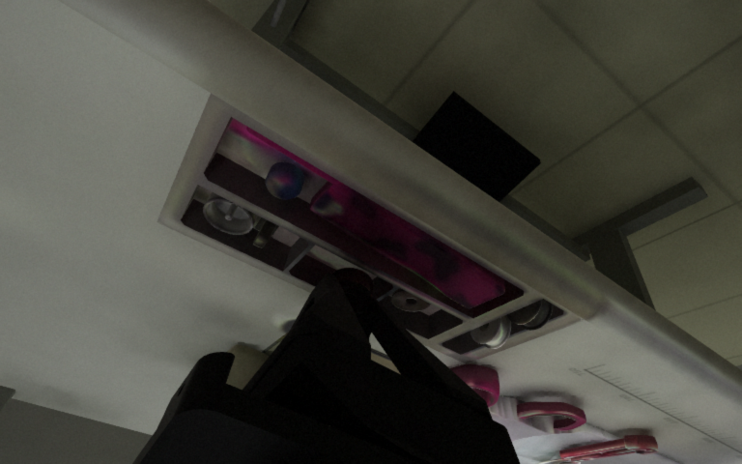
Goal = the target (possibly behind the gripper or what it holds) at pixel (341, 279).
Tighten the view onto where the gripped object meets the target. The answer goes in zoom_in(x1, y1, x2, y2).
zoom_in(200, 130, 460, 390)
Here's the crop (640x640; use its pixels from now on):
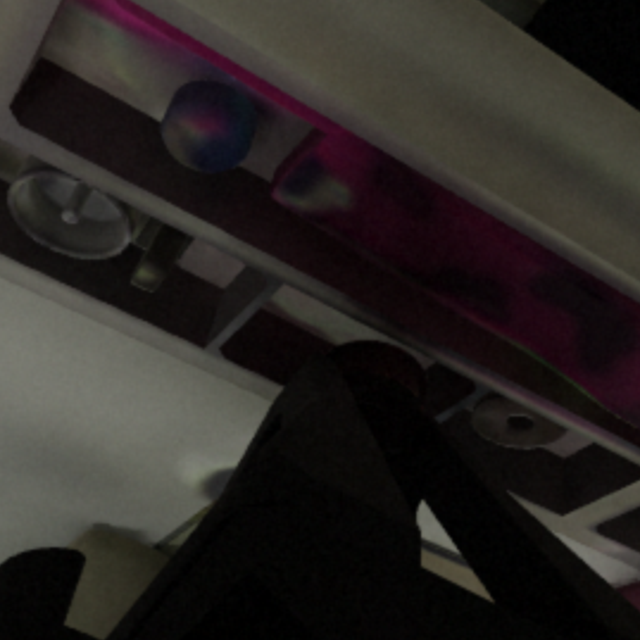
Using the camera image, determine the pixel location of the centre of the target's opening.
(347, 369)
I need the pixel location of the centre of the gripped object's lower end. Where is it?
(372, 380)
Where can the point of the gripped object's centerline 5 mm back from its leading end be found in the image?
(368, 400)
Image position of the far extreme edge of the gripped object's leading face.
(364, 417)
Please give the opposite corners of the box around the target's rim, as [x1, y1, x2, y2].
[212, 283, 484, 440]
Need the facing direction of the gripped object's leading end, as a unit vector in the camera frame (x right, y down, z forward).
[0.09, -0.61, 0.79]
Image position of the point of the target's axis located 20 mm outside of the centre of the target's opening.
(328, 461)
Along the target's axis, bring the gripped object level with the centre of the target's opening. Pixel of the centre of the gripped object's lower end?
(376, 357)
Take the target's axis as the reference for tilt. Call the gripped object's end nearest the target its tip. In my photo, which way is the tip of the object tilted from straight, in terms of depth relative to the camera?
Away from the camera
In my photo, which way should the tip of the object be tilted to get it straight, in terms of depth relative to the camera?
Toward the camera
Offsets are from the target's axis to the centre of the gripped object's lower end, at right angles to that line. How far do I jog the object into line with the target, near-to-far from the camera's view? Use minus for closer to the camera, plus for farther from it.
+5.9 mm
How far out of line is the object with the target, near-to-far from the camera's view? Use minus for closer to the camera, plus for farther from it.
-5.9 mm
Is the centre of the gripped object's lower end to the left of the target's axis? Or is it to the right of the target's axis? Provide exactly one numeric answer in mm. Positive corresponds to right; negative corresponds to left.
5.0
